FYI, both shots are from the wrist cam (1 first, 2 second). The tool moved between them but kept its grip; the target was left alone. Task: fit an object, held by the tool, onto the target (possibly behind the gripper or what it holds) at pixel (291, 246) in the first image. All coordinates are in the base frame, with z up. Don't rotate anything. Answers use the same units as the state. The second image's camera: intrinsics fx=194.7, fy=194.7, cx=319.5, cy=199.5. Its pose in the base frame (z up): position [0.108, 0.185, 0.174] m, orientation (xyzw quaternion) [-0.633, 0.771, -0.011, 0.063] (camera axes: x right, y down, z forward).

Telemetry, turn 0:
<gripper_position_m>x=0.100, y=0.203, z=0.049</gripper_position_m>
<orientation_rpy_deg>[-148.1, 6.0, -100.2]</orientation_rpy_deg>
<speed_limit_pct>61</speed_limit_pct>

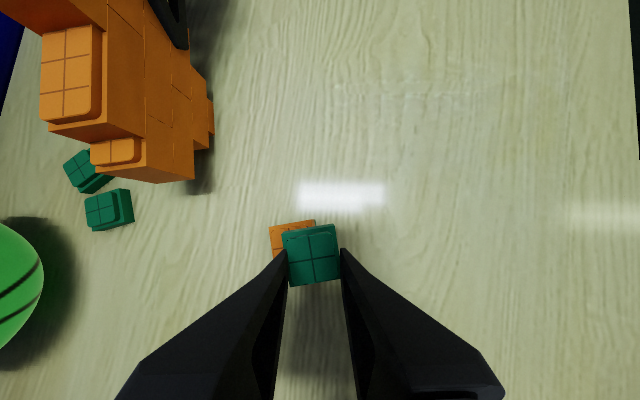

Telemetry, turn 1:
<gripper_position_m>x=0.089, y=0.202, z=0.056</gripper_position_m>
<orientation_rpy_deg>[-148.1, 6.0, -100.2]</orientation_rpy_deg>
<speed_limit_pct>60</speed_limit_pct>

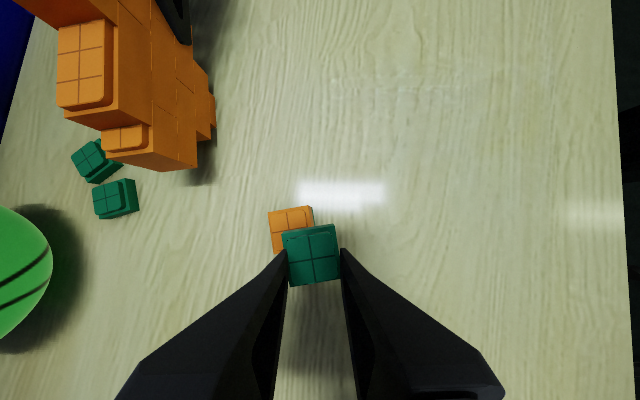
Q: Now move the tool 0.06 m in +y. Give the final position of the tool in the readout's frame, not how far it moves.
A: x=0.089, y=0.262, z=0.056

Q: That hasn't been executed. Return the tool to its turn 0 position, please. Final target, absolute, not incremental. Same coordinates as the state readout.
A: x=0.100, y=0.203, z=0.049

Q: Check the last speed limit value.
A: 60%
